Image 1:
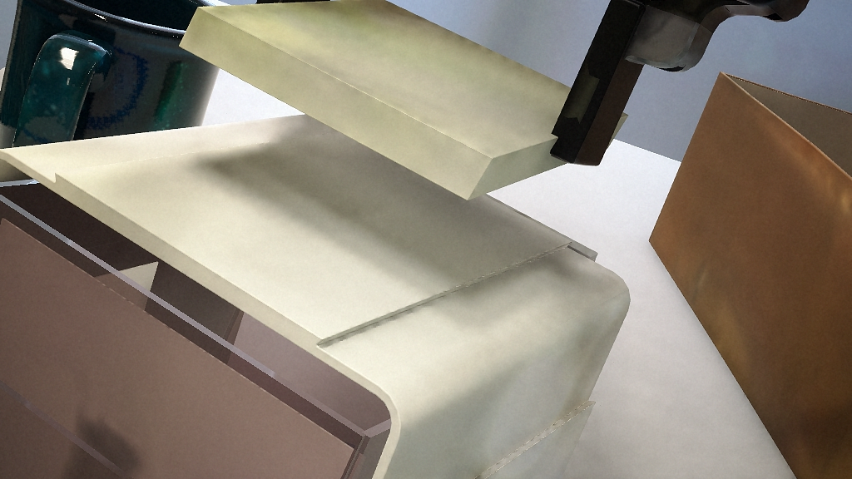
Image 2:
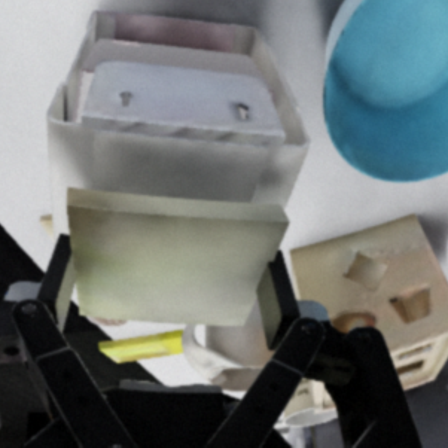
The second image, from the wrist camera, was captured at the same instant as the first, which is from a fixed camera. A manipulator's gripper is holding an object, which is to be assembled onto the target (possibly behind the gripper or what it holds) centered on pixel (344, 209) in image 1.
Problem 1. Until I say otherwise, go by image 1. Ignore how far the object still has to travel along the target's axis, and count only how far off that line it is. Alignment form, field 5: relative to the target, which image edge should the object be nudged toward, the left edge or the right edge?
Left edge
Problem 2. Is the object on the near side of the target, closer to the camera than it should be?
No
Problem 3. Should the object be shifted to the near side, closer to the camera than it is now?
Yes
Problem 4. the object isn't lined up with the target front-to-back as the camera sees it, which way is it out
back, away from the camera
